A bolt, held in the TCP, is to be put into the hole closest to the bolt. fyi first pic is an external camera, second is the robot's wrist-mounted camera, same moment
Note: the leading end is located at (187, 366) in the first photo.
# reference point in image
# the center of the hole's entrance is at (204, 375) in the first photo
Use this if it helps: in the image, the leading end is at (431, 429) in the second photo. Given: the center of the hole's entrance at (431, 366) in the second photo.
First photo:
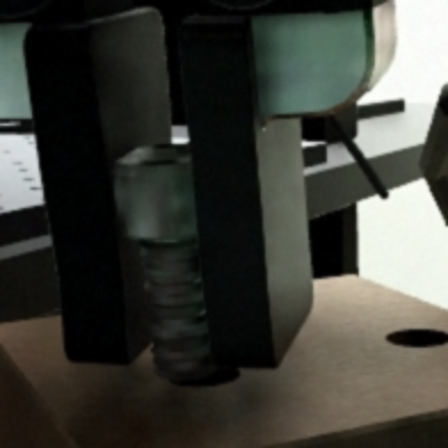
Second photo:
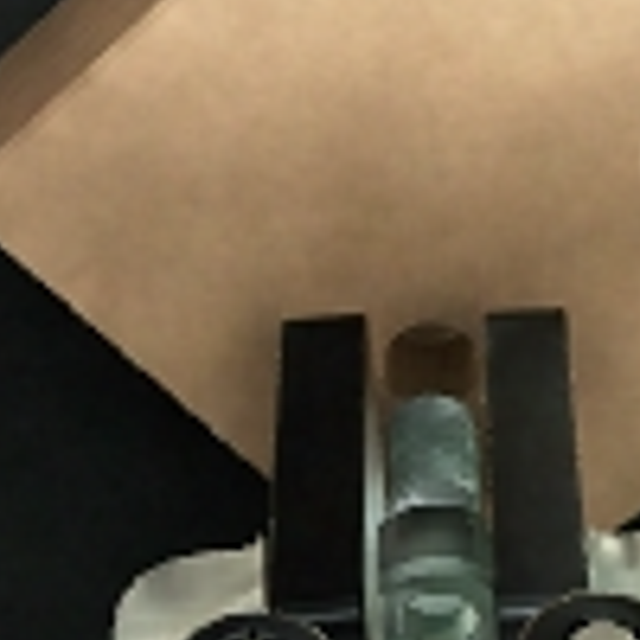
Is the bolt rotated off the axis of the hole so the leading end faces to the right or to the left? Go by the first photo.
Right
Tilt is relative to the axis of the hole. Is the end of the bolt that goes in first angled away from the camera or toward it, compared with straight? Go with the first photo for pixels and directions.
away
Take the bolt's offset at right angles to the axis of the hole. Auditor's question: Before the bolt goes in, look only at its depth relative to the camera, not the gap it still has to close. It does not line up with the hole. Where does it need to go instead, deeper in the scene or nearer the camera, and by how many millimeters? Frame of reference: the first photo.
Deeper in the scene, 4.5 mm
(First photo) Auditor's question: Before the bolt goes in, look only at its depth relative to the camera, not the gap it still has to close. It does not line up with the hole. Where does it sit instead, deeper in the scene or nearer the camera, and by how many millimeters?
Nearer the camera, 4.5 mm
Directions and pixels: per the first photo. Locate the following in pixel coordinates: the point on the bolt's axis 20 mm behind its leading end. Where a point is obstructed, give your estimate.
(170, 197)
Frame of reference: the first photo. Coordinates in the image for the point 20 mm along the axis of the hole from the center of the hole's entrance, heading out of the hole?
(195, 209)
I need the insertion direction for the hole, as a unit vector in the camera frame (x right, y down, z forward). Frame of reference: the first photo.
[0.03, 0.98, 0.19]
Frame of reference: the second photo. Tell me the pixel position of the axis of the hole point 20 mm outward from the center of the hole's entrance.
(434, 492)
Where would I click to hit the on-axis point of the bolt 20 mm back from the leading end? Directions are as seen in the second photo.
(436, 582)
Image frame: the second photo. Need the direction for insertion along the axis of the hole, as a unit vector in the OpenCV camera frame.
[-0.02, -0.56, 0.83]
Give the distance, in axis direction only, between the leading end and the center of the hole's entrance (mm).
2.6 mm
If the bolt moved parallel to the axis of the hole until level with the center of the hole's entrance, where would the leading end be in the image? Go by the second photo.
(431, 413)
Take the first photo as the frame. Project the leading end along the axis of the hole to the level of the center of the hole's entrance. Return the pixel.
(188, 388)
